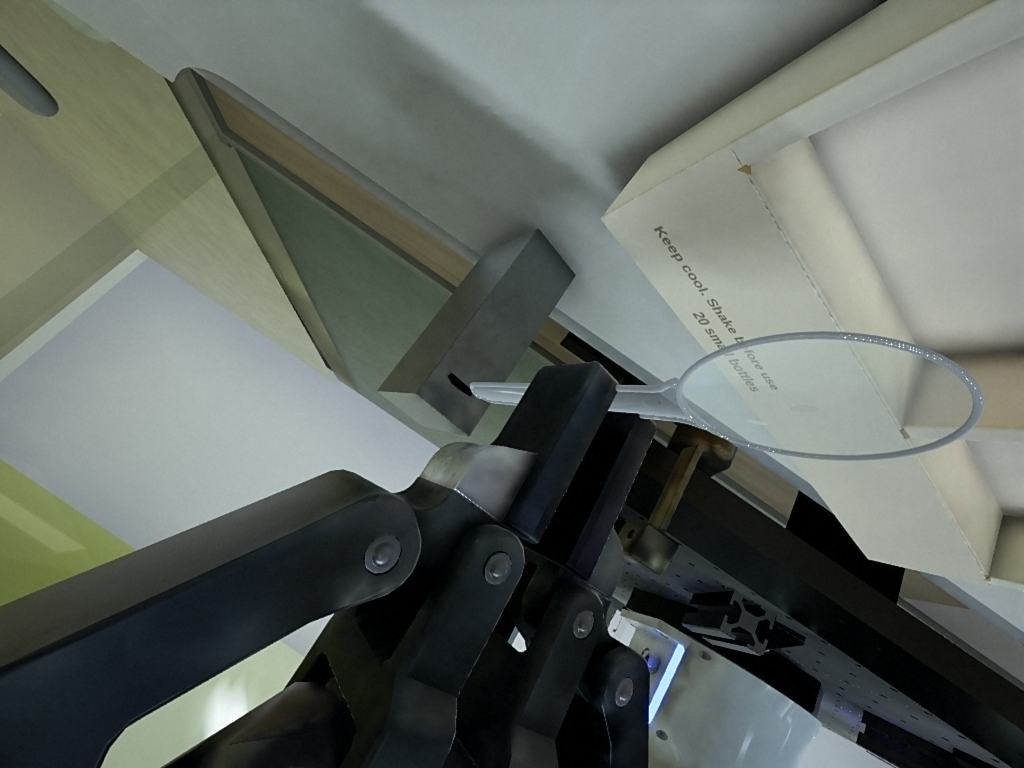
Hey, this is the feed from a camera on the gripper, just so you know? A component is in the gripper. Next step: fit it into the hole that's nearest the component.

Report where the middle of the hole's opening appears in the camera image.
x=460, y=385

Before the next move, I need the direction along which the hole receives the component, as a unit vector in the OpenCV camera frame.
[-0.55, -0.01, 0.83]

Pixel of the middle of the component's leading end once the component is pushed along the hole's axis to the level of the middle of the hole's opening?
x=465, y=392

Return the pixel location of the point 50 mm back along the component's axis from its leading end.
x=576, y=398

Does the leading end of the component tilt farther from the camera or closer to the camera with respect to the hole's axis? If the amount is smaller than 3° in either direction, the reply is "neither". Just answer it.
neither

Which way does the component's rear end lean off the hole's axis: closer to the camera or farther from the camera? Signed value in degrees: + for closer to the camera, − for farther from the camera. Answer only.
-1

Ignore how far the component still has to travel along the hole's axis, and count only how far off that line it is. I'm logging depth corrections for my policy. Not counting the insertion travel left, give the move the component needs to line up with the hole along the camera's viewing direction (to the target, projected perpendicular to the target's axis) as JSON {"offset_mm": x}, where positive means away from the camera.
{"offset_mm": -2.3}

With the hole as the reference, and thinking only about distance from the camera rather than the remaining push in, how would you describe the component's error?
Further from the camera than the target

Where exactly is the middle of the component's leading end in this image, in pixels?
x=475, y=393

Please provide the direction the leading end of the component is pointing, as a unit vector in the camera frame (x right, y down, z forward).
[-0.56, 0.00, 0.83]

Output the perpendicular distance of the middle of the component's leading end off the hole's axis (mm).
3.4 mm
